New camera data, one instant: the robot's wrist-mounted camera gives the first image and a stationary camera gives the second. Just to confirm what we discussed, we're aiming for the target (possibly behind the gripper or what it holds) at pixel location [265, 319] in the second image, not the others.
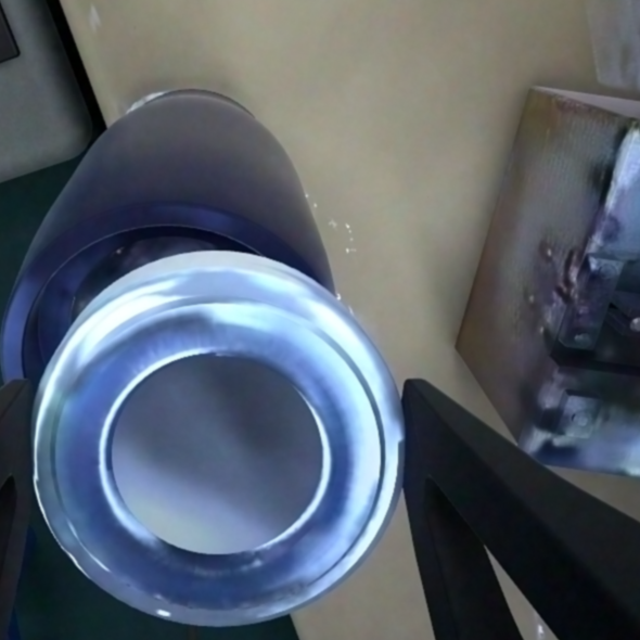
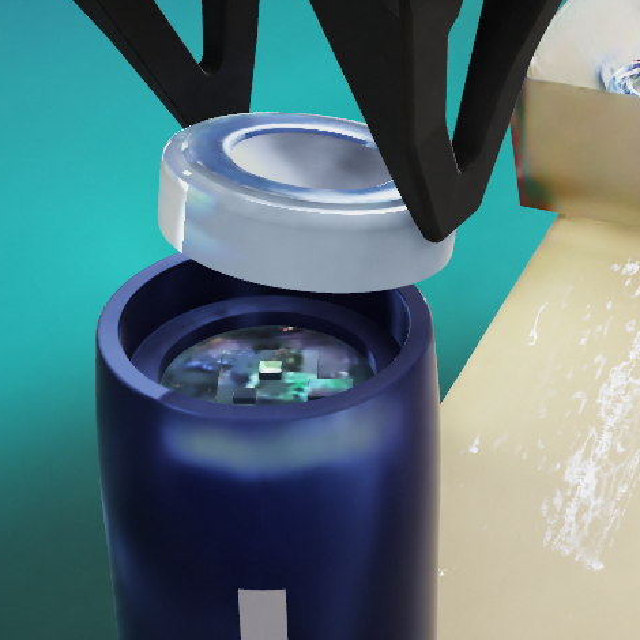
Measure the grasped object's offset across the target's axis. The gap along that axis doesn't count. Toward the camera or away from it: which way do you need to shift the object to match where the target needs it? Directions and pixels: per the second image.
Away

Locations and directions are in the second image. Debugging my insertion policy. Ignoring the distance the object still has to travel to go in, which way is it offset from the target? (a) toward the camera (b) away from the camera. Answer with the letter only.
a

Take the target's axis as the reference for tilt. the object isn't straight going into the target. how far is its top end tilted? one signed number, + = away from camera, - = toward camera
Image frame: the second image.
+7°

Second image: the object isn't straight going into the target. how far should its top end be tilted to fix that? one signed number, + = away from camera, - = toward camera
-7°

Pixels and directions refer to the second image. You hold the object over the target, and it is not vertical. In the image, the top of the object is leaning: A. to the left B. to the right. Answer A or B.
B

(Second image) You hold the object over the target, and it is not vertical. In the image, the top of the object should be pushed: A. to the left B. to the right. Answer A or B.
A

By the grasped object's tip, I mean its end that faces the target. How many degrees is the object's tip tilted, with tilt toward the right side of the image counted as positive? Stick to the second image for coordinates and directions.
-7°

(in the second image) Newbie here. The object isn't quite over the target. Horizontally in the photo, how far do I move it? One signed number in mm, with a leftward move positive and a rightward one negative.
+9.2 mm

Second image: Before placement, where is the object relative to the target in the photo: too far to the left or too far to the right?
It's too far to the right.
